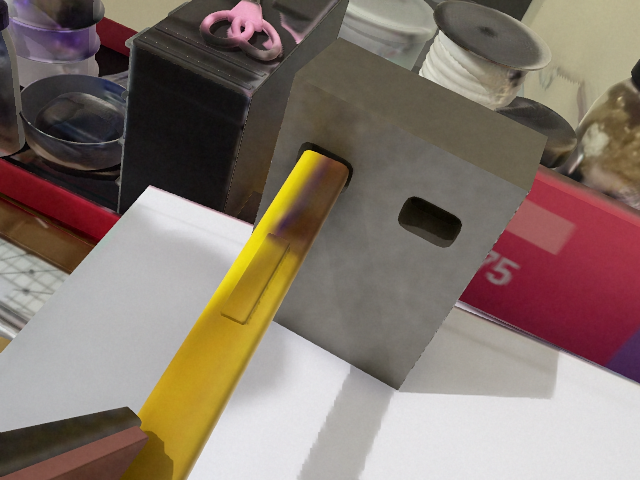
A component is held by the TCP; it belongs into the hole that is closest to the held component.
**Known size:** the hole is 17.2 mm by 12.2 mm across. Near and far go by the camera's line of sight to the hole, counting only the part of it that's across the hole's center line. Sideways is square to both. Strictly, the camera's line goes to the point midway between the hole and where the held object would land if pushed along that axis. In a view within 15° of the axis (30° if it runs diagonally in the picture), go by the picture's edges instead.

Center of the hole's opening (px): [323, 168]
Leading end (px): [326, 164]
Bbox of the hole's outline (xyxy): [292, 137, 356, 197]
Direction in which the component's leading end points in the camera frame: [0.36, -0.68, 0.64]
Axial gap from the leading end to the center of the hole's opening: 2.6 mm
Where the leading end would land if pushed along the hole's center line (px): [330, 160]

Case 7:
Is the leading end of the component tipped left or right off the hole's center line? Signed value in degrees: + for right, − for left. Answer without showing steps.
-7

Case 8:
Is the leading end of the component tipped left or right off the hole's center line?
Left

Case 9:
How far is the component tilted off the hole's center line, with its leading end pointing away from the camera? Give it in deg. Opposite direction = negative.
-6

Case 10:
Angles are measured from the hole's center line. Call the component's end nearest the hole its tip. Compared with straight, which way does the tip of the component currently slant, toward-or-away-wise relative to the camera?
Toward the camera

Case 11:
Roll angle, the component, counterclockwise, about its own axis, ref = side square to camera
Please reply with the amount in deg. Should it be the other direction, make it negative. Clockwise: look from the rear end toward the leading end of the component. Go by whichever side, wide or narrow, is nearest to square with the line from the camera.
10

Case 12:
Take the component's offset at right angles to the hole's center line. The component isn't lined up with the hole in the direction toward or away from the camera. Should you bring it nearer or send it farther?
Farther
